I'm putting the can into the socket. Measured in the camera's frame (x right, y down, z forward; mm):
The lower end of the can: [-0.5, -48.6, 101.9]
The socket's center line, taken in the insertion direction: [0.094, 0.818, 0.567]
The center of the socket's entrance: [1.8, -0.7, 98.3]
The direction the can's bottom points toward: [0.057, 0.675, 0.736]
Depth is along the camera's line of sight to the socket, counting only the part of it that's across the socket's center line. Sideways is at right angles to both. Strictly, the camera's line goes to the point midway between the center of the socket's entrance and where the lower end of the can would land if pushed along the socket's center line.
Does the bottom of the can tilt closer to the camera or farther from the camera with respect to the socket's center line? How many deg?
farther, 13°
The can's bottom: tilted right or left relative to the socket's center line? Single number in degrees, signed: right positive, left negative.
-2
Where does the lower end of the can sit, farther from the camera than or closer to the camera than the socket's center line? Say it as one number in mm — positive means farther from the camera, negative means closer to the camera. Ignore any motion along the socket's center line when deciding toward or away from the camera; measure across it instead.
30
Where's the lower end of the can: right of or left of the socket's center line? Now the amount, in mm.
right, 2 mm
